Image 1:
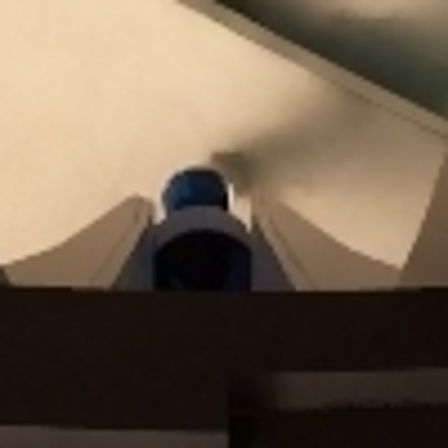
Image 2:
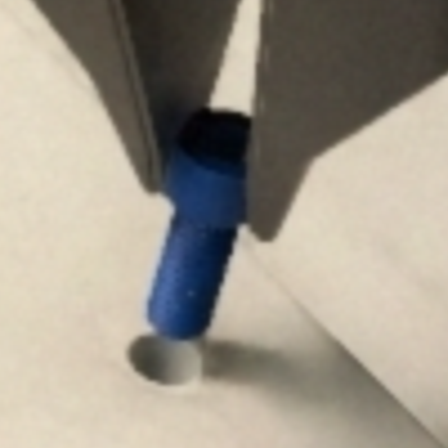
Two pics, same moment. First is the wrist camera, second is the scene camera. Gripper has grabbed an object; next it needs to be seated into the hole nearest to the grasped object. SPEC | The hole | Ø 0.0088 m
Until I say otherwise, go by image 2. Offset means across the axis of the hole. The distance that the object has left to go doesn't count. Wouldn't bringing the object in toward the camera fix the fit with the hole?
Yes
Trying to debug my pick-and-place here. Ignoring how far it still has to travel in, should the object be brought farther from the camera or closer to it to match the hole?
Closer
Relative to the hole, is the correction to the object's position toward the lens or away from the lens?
Toward the lens
